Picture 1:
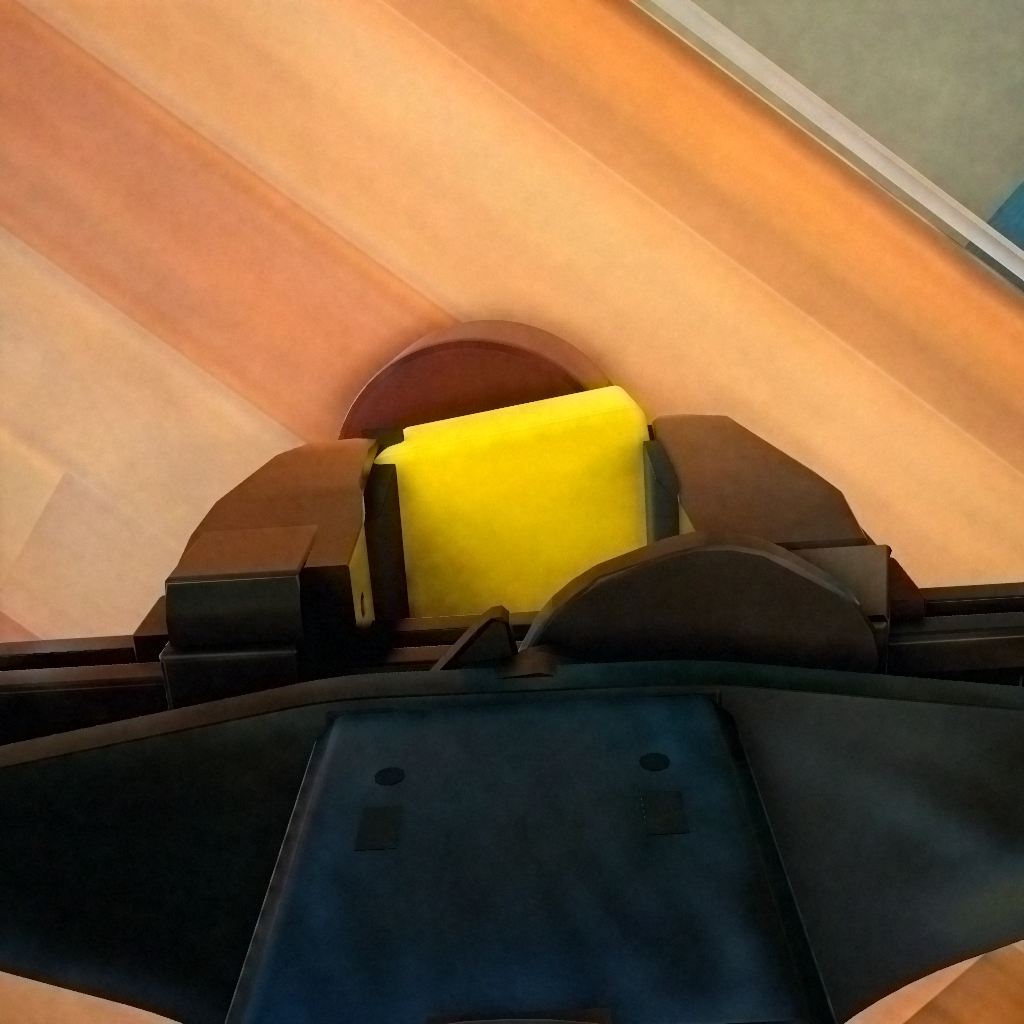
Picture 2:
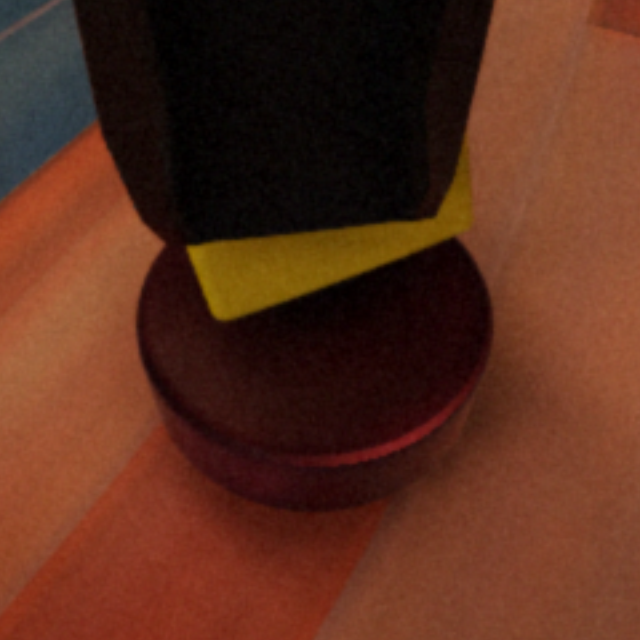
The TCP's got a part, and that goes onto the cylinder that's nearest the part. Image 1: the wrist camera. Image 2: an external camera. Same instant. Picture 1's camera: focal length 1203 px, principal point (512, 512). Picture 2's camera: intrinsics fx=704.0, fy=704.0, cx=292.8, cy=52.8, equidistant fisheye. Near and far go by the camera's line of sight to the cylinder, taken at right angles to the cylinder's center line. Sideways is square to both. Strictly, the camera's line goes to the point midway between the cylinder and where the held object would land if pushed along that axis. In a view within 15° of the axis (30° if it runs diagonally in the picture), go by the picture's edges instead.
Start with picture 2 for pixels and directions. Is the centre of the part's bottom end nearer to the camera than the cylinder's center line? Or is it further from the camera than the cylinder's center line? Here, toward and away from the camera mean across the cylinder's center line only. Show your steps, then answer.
Picture 2: leading end at (308, 203), cylinder at (315, 297)
Picture 1: leading end at (532, 513), cylinder at (476, 492)
Let g be the gap along the axis, d the offset away from picture 2's camera, and s the offset to the right in picture 2
s ≈ -1.0 mm
In picture 2 it looks 11.1 mm out along the axis: 0.6 g + 0.8 d + 0.01 s = 11.1
In picture 1 it looks 7.7 mm across the axis (right is positive): 0.92 d + 0.4 s = 7.7
Solving: g = 6.8 mm, d = 8.8 mm
Final answer: Further
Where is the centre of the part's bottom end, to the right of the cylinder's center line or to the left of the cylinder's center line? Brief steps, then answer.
Leading end at (308, 203), cylinder at (315, 297)
Gap along the axis ≈ 6.7 mm
Pushed straight on, it lands at (308, 241)
Its miss has a component of 8.1 px to the left
Scale that way ≈ 8.37 px/mm
Offset = 8.1 / 8.37 = 1.0 mm
Final answer: Left
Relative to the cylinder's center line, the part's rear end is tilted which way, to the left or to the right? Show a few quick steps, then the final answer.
Leading end at (308, 203)
10 mm back along its center line: (291, 133)
If it were straight, that would be at (308, 139)
The difference has a component of 17.2 px to the left
At about 9.14 px/mm, that's 17.2 / 9.14 = 1.9 mm
Its rear end leans asin(1.9 / 10) = 11° that way, so its leading end points to the right
Final answer: Left
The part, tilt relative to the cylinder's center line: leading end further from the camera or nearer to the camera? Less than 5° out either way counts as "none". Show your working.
Leading end at (308, 203)
10 mm back along its center line: (291, 133)
If it were straight, that would be at (308, 139)
The difference has a component of 7.7 px further from the camera
At about 5.87 px/mm, that's 7.7 / 5.87 = 1.3 mm
Its rear end leans asin(1.3 / 10) = 7° that way, so its leading end points nearer to the camera
Final answer: Nearer
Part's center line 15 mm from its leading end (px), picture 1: (532, 535)
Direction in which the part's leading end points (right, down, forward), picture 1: [0.02, -0.18, 0.98]
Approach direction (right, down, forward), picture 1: [0.17, -0.34, 0.93]
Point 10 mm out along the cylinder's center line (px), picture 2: (316, 241)
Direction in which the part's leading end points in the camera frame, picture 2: [0.19, 0.89, 0.42]
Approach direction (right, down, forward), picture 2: [0.01, 0.84, 0.55]
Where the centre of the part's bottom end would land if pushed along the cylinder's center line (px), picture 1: (540, 496)
